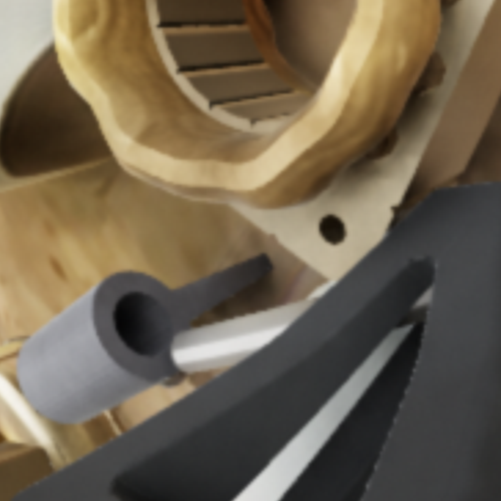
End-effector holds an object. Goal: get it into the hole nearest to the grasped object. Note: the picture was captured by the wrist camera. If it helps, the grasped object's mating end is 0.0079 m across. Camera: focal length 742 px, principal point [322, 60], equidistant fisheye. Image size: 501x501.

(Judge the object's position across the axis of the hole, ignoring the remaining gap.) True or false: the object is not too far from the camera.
False
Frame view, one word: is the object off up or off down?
down
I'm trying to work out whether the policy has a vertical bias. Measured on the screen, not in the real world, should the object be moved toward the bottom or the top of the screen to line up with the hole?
Top
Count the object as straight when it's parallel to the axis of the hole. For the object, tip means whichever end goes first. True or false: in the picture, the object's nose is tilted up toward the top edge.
True
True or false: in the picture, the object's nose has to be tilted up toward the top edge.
False
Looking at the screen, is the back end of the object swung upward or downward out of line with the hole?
downward
